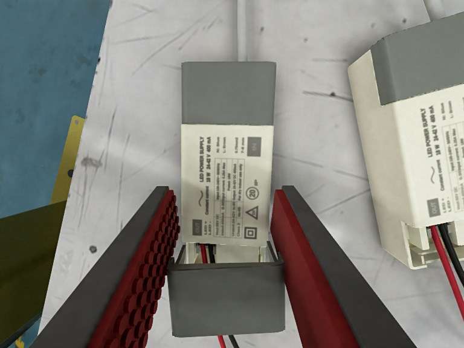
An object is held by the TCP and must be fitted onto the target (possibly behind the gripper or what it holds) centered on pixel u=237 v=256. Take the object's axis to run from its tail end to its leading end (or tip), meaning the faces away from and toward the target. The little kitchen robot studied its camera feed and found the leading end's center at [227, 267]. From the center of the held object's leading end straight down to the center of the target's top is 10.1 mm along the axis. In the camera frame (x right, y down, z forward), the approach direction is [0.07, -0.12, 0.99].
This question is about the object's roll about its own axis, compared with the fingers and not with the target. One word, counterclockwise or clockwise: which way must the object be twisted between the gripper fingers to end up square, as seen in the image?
clockwise
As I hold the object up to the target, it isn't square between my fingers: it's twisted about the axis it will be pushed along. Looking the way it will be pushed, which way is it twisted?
Counterclockwise
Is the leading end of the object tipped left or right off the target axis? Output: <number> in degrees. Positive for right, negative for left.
-5
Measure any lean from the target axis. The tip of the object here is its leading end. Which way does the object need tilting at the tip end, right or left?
Right
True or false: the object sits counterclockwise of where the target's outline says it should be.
True.
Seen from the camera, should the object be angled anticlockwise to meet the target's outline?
No
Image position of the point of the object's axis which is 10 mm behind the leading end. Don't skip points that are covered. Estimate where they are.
[227, 284]
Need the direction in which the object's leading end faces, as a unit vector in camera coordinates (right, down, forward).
[-0.02, -0.13, 0.99]
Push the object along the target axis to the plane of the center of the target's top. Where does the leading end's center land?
[229, 254]
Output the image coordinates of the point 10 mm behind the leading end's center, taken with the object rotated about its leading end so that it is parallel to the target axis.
[224, 283]
